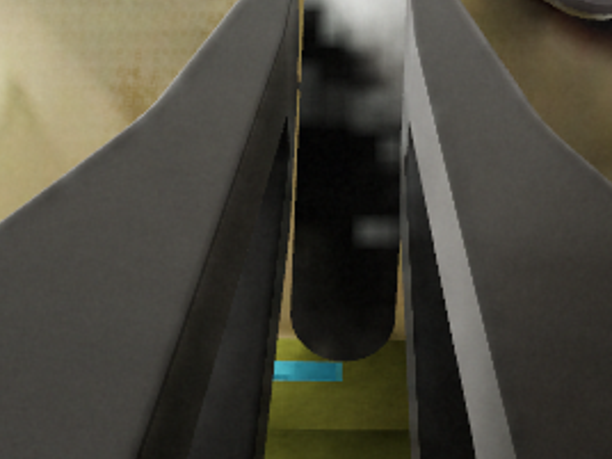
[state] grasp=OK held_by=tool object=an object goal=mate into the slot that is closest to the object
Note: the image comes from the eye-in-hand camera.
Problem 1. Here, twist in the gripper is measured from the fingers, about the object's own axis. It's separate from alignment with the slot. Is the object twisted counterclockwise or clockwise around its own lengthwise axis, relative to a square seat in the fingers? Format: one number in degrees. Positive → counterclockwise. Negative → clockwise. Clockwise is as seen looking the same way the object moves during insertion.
-3

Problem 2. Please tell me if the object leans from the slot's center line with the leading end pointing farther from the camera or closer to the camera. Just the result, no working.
closer

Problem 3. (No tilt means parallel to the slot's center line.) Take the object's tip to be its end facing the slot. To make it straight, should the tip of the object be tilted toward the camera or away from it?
The tip should be tilted 23° away from the camera.

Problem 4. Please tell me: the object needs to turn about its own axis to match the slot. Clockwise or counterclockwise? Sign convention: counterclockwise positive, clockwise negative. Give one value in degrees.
4

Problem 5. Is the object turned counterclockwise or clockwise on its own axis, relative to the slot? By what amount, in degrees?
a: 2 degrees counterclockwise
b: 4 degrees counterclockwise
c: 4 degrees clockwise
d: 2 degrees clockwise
c

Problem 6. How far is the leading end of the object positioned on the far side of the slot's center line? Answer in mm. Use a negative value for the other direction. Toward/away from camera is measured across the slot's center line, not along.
-3.2

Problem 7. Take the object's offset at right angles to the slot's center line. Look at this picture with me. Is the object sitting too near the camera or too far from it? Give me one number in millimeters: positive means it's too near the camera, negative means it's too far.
+3.2 mm
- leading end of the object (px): (341, 358)
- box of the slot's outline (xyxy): [226, 359, 336, 380]
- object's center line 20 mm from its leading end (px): (349, 178)
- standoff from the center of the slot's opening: 5.6 mm
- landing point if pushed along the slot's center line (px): (340, 392)
